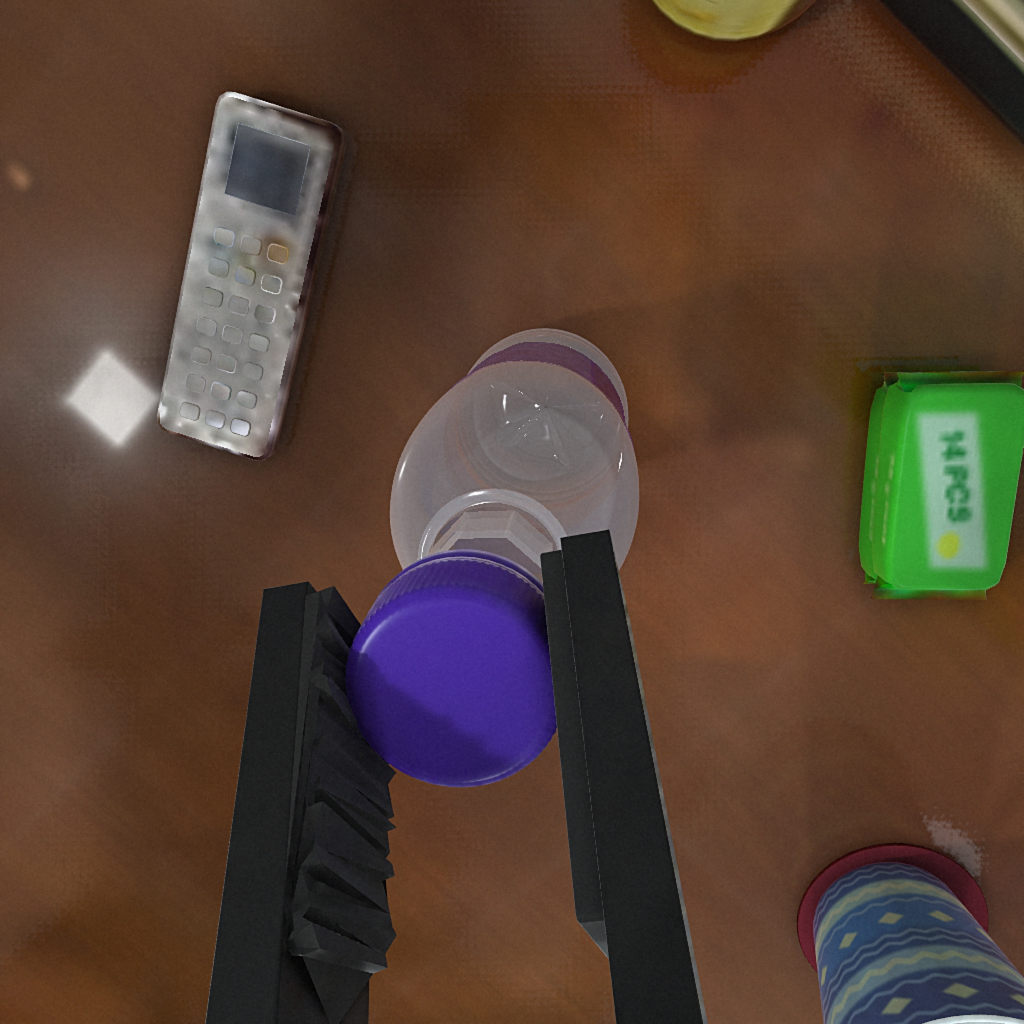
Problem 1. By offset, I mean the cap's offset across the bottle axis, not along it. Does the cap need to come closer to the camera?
No.
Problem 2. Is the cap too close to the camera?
Yes.
